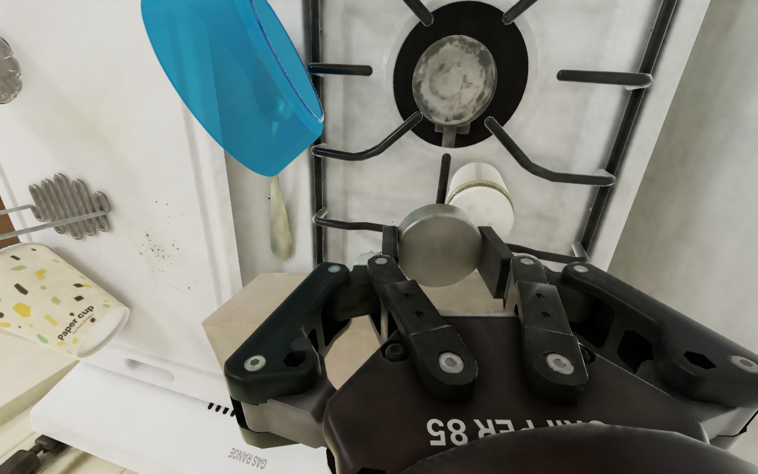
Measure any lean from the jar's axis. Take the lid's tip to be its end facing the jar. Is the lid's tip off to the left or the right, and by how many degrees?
The left, 15°

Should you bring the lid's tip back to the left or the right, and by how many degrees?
The right, 15°

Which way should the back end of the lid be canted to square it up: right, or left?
It should be canted left.

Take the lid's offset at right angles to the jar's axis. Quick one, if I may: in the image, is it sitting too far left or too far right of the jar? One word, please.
left

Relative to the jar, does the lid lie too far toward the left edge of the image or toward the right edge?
It lies too far toward the left edge.

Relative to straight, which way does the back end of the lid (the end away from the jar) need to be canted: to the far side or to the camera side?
Camera side

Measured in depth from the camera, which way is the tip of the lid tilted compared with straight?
Toward the camera

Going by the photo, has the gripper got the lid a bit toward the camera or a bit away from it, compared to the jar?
A bit away from the camera, 4.3 mm.
